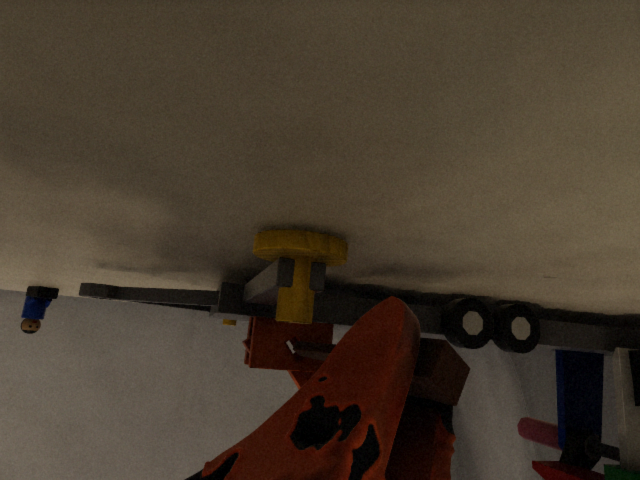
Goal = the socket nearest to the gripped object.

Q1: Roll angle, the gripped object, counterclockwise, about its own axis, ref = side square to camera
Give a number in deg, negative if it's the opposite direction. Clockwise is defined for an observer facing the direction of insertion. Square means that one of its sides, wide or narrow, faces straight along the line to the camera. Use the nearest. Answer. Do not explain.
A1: -27

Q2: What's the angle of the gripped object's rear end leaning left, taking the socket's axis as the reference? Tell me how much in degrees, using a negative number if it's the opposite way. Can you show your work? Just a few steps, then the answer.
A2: Leading end at [298, 348]
50 mm back along its center line: [391, 363]
If it were straight, that would be at [336, 353]
The difference has a component of 59.1 px right
At about 3.12 px/mm, that's 59.1 / 3.12 = 18.9 mm
Its rear end leans asin(18.9 / 50) = 22° that way, so its leading end points left
=> -22

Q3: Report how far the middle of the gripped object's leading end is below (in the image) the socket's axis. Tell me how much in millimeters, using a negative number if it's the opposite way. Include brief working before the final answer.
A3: Leading end at [298, 348], socket at [296, 348]
Gap along the axis ≈ 2.2 mm
Pushed straight in, it lands at [297, 348]
Its miss has a component of 0.4 px up in the image
Scale that way ≈ 2.55 px/mm
Offset = 0.4 / 2.55 = 0.2 mm
=> -0.2

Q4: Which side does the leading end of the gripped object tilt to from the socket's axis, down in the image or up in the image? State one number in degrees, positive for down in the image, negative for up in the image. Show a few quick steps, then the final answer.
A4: Leading end at [298, 348]
50 mm back along its center line: [391, 363]
If it were straight, that would be at [336, 353]
The difference has a component of 11.6 px down in the image
At about 3.45 px/mm, that's 11.6 / 3.45 = 3.4 mm
Its rear end leans asin(3.4 / 50) = 4° that way, so its leading end points up in the image
=> -4

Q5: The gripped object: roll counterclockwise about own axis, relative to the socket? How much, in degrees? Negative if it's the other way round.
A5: 20

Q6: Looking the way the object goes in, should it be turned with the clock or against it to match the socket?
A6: With it
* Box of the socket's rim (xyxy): [285, 335, 307, 361]
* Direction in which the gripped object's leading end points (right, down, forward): [-0.61, 0.10, 0.78]
